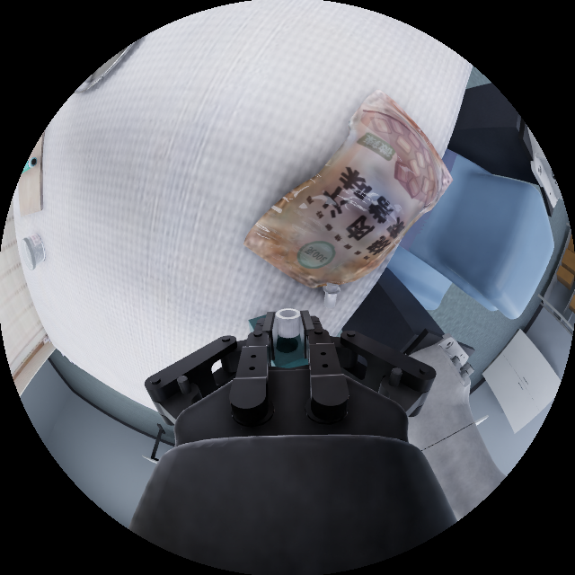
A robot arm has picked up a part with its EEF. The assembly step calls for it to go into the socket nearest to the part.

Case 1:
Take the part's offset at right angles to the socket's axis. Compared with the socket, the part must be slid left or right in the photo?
Left

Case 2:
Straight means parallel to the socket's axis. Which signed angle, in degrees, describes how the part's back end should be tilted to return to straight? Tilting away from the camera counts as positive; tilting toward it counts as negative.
-13°

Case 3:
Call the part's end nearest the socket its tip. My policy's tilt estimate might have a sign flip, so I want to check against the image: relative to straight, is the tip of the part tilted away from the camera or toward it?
The tip is tilted toward the camera.

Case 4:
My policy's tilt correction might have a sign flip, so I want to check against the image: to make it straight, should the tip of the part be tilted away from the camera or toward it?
The tip should be tilted away from the camera.
